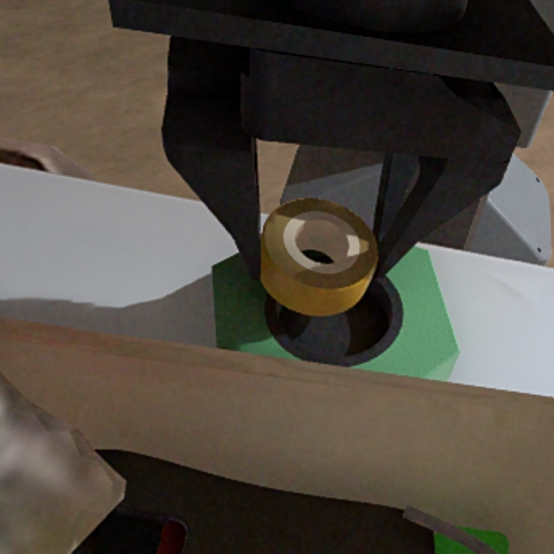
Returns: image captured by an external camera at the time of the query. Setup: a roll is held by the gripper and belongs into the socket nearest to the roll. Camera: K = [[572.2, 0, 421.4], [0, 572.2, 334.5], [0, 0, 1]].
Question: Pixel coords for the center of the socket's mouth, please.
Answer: (335, 307)
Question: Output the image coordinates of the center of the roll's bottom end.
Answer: (313, 270)
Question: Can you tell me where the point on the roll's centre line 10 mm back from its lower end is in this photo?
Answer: (318, 255)
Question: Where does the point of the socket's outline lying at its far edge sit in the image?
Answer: (337, 263)
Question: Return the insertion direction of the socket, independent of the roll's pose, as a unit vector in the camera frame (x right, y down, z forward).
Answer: [-0.17, 0.54, 0.83]
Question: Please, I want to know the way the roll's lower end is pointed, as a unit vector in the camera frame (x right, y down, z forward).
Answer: [-0.33, 0.47, 0.82]
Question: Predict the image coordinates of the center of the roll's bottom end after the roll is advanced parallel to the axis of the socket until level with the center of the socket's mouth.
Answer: (313, 279)
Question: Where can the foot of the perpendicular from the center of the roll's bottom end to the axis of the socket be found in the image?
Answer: (336, 299)
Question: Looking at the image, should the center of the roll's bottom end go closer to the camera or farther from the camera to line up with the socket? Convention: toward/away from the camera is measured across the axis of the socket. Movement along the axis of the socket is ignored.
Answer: closer
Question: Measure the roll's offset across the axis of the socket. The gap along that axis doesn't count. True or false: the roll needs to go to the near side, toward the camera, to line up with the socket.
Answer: True
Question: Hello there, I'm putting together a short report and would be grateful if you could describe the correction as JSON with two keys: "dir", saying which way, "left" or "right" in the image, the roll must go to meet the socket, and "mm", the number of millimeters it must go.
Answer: {"dir": "right", "mm": 9}
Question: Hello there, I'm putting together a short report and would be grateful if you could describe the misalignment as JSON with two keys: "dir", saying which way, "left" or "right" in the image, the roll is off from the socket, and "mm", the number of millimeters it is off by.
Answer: {"dir": "left", "mm": 9}
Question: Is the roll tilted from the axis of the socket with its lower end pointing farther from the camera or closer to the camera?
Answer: farther
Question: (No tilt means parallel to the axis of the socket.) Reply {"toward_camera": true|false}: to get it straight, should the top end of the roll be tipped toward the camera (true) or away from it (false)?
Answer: {"toward_camera": false}
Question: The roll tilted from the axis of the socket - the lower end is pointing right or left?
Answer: left
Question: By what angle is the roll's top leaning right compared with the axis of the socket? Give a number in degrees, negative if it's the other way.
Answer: 9.5
